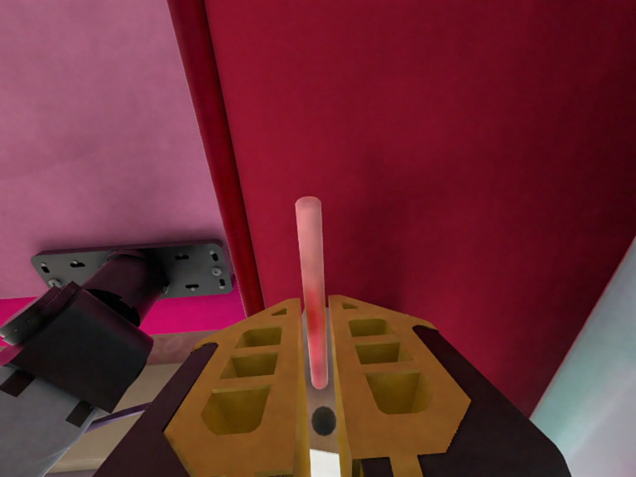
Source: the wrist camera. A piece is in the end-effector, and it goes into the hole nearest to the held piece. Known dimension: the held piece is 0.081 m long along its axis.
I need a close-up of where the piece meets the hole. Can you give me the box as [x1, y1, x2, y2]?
[240, 300, 390, 450]
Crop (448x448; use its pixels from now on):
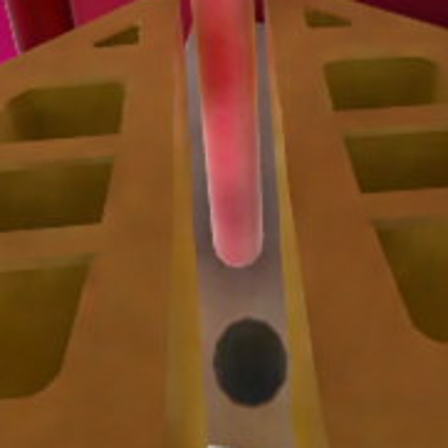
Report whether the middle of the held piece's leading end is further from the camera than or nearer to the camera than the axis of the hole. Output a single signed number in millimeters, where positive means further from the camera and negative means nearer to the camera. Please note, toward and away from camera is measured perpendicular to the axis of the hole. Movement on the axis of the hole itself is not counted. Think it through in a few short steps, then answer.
Leading end at [238, 242], hole at [250, 361]
Gap along the axis ≈ 4.1 mm
Pushed straight in, it lands at [239, 259]
Its miss has a component of 101.8 px further from the camera
Scale that way ≈ 7.57 px/mm
Offset = 101.8 / 7.57 = 13.4 mm
Answer: 13.4
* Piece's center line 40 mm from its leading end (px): [224, 36]
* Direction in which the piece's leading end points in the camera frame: [0.04, 0.86, 0.50]
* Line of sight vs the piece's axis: 32°
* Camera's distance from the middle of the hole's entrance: 12.5 cm
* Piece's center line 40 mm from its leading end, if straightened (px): [221, 36]
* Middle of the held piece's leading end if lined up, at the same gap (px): [248, 344]
